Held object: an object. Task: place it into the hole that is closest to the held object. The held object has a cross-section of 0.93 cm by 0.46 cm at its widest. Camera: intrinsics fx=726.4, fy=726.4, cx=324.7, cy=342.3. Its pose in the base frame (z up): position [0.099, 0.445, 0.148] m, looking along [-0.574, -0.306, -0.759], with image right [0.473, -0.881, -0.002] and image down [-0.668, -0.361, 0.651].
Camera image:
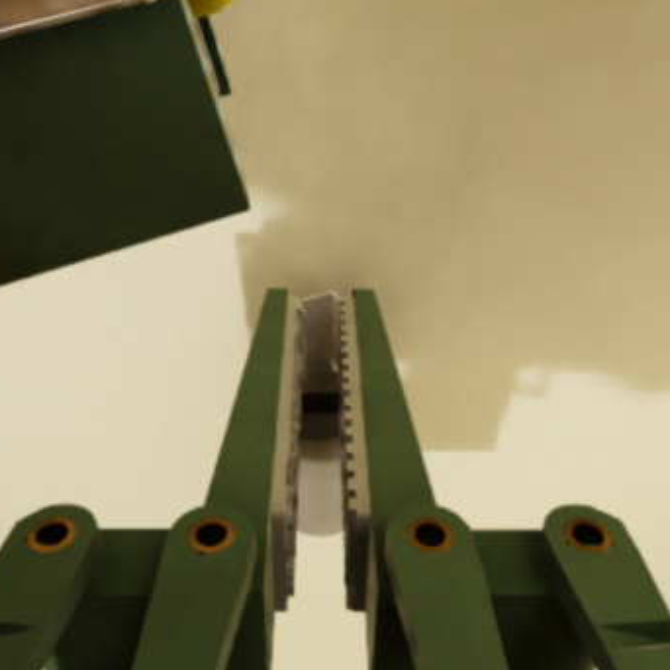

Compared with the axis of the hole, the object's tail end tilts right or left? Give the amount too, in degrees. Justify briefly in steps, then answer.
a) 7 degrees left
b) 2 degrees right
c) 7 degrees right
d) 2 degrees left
Leading end at (318, 368)
10 mm back along its center line: (318, 335)
If it were straight, that would be at (317, 336)
The difference has a component of 1.6 px right
At about 4.4 px/mm, that's 1.6 / 4.4 = 0.4 mm
Its tail end leans asin(0.4 / 10) = 2° that way, so its leading end points left
Final answer: b
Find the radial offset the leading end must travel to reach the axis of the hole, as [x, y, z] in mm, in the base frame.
[-0.2, 0.3, 8.2]
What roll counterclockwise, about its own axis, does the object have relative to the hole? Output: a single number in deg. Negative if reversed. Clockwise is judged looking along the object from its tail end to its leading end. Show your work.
Across its leading end, its midline runs from (300, 373) to (336, 363)
Matched to the hole, that would run from (299, 368) to (338, 368)
So it's rolled about 24° counterclockwise
Final answer: 24
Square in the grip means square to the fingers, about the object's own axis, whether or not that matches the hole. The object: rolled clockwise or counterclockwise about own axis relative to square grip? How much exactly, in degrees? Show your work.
Across its leading end, its midline runs from (300, 373) to (336, 363)
Square in the fingers, that would run from (299, 368) to (338, 368)
So it's rolled about 23° counterclockwise
Final answer: counterclockwise, 23 degrees
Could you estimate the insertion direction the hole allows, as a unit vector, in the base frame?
[-0.87, -0.50, 0.00]
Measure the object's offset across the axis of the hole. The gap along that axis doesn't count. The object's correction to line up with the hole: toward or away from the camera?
Toward
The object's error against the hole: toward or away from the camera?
Away
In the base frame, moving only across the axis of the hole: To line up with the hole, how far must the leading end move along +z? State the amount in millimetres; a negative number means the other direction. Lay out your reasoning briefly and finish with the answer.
Move right ≈ -0.7 mm, along [0.50, -0.87, -0.04]
Move to the far side ≈ -8.2 mm, along [-0.02, 0.04, -1.00]
z: -0.7 × -0.04 + -8.2 × -1.0 = 8.2 mm
Final answer: 8.2
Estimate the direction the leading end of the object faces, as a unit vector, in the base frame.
[-0.88, -0.47, 0.02]
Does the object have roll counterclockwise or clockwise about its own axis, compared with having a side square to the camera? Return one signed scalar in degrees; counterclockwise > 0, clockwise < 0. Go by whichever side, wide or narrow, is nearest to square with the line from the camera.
23
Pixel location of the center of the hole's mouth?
(317, 403)
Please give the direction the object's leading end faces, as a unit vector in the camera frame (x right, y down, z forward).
[-0.01, 0.77, 0.63]
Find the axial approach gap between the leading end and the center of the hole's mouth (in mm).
3.3 mm
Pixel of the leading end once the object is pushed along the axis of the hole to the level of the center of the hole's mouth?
(319, 378)
